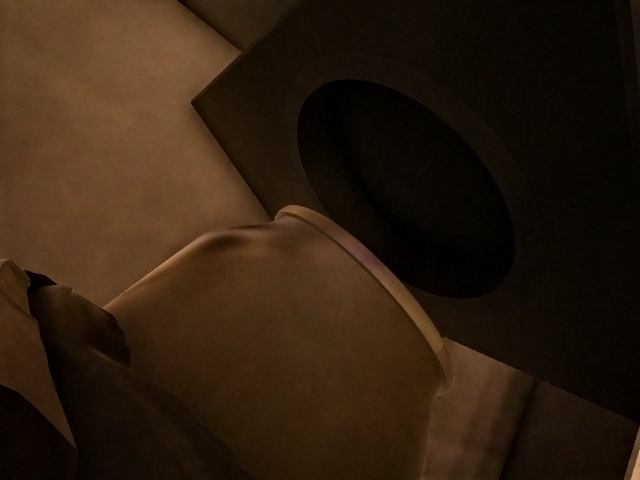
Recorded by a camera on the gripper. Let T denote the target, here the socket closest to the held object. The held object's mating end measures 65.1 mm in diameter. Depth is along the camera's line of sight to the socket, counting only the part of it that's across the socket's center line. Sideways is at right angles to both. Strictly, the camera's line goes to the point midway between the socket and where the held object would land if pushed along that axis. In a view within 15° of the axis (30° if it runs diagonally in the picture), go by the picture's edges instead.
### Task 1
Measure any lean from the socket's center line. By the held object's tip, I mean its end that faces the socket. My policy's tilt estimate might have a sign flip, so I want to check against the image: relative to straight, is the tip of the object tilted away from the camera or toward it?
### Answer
The tip is tilted toward the camera.
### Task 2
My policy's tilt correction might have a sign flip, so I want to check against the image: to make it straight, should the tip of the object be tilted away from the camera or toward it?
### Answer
The tip should be tilted away from the camera.
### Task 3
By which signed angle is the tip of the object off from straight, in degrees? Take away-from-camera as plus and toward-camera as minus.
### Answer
-2°
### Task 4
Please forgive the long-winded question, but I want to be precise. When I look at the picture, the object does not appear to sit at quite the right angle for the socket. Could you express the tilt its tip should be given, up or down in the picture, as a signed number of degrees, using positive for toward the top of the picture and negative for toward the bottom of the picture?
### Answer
+2°
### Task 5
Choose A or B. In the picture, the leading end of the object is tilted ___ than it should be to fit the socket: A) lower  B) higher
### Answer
A
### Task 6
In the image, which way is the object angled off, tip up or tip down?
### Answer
Tip down
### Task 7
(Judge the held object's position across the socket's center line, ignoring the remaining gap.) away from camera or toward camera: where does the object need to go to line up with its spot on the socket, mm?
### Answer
away from camera, 3.4 mm
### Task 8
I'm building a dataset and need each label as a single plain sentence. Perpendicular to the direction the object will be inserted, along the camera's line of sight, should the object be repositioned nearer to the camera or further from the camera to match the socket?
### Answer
It should be repositioned further from the camera.
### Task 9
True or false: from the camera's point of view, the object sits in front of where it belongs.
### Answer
True
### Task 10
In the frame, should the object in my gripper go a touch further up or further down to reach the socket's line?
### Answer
up
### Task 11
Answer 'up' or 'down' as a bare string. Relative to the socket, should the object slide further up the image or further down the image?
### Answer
up
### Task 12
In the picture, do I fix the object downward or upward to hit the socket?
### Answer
Fix it upward in the picture.
